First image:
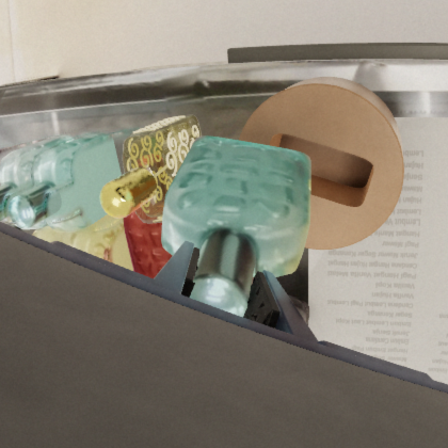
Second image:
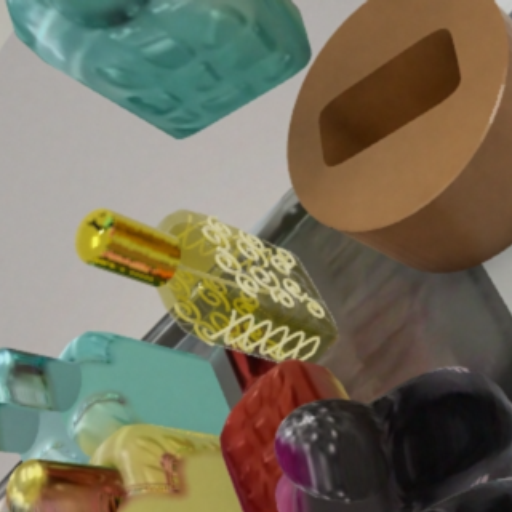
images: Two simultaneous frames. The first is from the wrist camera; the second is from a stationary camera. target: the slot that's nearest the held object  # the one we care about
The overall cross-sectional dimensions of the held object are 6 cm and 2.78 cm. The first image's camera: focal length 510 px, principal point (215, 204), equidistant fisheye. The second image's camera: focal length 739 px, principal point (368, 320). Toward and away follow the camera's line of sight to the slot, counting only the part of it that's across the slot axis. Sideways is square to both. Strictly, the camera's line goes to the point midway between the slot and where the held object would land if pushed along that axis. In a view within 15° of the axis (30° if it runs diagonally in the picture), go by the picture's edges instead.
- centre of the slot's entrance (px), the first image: (317, 170)
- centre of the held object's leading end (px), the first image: (250, 166)
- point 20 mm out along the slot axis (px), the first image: (312, 179)
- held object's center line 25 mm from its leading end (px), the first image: (244, 189)
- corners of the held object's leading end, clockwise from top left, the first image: (195, 132), (312, 152), (302, 199), (190, 179)
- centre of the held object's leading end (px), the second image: (236, 76)
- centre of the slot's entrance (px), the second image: (384, 100)
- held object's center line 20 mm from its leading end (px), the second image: (199, 47)
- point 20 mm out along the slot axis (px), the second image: (349, 73)
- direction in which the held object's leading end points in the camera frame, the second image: [0.44, 0.18, 0.88]
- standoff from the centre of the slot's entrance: 43.9 mm
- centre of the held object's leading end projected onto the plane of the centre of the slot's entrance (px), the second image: (321, 130)
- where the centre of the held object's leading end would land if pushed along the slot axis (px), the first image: (269, 147)
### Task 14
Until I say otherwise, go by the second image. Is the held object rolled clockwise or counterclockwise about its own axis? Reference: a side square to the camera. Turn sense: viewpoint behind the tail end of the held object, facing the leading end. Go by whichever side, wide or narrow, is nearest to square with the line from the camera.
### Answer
clockwise
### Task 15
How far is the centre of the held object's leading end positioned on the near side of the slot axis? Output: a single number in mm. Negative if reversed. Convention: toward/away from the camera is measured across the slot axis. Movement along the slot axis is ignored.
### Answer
-21.1
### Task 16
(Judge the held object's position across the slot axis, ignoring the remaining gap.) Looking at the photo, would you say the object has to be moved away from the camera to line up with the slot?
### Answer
No
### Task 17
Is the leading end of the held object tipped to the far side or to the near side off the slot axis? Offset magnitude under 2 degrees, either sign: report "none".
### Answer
far side
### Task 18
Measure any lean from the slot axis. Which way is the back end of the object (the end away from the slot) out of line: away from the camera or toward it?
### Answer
Toward it
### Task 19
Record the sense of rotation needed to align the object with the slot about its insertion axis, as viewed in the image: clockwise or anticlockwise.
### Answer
clockwise
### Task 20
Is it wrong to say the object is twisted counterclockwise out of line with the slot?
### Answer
No
